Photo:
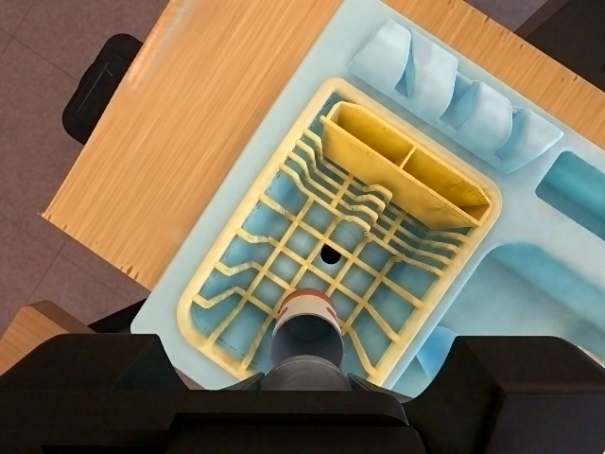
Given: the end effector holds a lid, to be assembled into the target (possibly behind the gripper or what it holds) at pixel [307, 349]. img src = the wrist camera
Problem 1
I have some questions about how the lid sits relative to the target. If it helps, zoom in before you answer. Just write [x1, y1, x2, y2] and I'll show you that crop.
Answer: [220, 254, 420, 454]
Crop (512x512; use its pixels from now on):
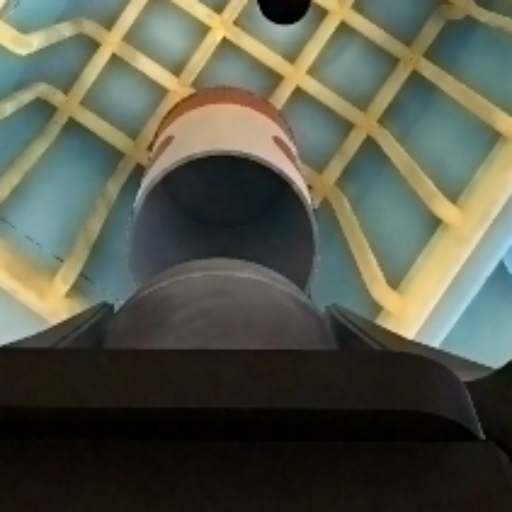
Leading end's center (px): [218, 347]
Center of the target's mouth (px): [223, 244]
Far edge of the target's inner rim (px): [220, 335]
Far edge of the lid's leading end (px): [215, 431]
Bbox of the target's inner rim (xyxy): [131, 154, 314, 335]
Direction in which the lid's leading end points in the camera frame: [0.00, -0.24, 0.97]
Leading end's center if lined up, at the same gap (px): [221, 302]
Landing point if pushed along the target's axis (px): [221, 282]
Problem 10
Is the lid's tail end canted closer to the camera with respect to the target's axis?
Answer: No
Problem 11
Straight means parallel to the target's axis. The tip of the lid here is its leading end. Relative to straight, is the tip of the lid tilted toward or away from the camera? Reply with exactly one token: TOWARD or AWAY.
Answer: TOWARD
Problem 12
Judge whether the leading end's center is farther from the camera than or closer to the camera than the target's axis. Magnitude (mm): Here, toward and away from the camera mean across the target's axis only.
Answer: 8.8 mm farther
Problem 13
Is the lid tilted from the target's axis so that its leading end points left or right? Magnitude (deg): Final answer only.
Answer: 2° left
